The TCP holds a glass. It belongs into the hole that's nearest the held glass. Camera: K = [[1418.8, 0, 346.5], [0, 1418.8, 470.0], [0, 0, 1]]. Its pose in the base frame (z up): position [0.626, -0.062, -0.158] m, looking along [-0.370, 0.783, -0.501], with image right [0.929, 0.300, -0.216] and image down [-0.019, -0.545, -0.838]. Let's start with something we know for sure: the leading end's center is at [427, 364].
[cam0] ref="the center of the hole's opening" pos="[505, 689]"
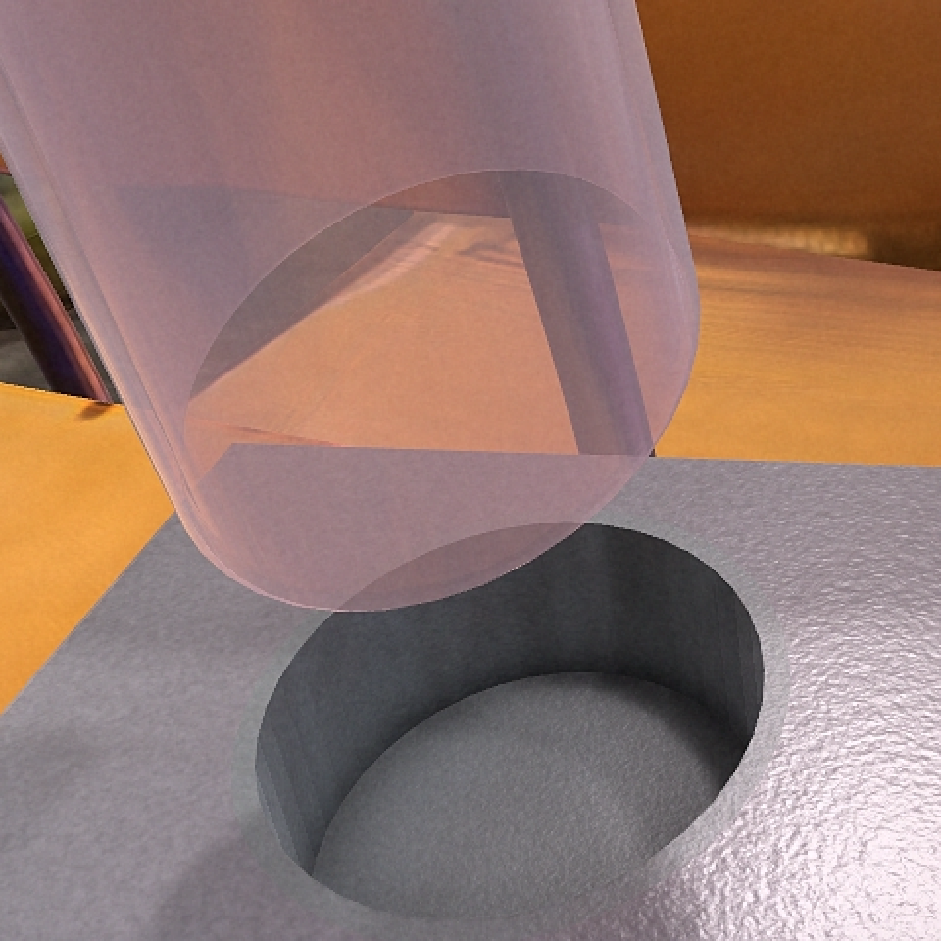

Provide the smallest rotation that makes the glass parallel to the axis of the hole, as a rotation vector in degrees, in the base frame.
[-17, -1, 0]
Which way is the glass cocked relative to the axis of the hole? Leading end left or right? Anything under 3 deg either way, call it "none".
Right
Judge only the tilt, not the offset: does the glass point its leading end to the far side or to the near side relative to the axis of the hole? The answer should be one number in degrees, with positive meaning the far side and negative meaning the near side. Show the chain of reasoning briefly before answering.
If it were straight, the glass would be seen about 63° from end-on
It's seen about 47° from end-on
Its rear end leans 63 - 47 = 16° to the near side, so its leading end points to the far side
Final answer: 16
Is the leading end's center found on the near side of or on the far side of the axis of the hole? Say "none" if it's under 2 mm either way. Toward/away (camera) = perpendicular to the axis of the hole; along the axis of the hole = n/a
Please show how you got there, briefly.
Leading end at [427, 364], hole at [505, 689]
Gap along the axis ≈ 43.1 mm
Pushed straight in, it lands at [494, 675]
Its miss has a component of 15.7 px to the far side
Scale that way ≈ 5.37 px/mm
Offset = 15.7 / 5.37 = 2.9 mm
Final answer: Far side
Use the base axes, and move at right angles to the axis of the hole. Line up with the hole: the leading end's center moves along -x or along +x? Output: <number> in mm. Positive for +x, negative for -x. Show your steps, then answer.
Move right ≈ 1.0 mm, along [0.94, 0.35, 0.00]
Move to the far side ≈ -2.9 mm, along [-0.35, 0.94, 0.00]
x: 1.0 × 0.94 + -2.9 × -0.35 = 2.0 mm
Final answer: 2.0
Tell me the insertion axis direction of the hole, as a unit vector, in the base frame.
[0.00, 0.00, -1.00]
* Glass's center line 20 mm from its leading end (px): [379, 218]
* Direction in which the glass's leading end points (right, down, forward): [0.27, 0.65, 0.71]
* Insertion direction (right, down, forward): [0.22, 0.84, 0.50]
